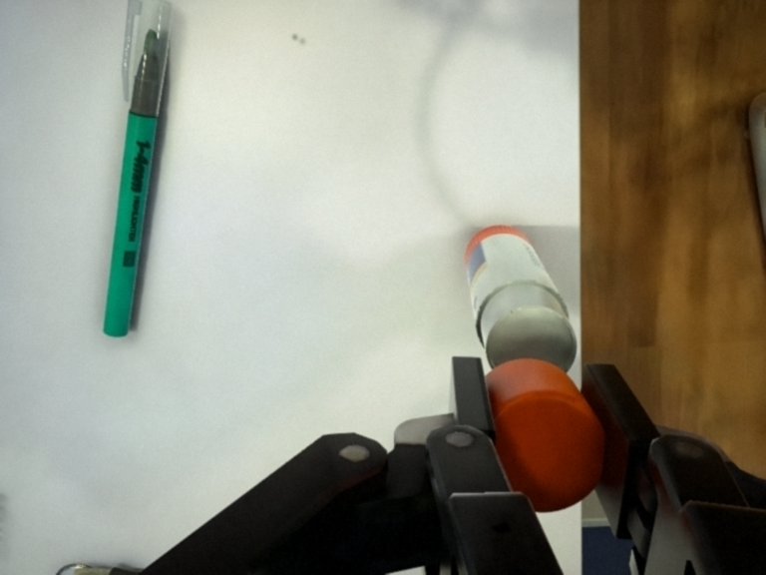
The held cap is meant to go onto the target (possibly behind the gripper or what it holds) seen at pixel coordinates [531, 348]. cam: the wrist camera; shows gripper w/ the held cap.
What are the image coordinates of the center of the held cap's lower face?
x=525, y=412
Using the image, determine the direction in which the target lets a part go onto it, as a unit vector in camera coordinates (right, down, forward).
[0.07, -0.29, 0.96]
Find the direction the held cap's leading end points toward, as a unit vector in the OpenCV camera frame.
[0.06, -0.17, 0.98]
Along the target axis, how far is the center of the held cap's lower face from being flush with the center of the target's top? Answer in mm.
18.5 mm
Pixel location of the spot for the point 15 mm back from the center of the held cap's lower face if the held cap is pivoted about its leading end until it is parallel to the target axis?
x=534, y=443
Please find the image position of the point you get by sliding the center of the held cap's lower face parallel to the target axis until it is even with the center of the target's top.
x=517, y=381
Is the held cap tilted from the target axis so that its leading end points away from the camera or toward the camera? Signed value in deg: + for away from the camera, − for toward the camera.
6
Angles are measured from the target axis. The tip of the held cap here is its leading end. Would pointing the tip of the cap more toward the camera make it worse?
No
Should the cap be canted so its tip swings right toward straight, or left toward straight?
Right
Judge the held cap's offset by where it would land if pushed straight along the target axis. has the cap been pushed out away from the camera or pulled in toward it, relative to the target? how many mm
pushed out away from the camera, 8.0 mm
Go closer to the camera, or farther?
Closer.
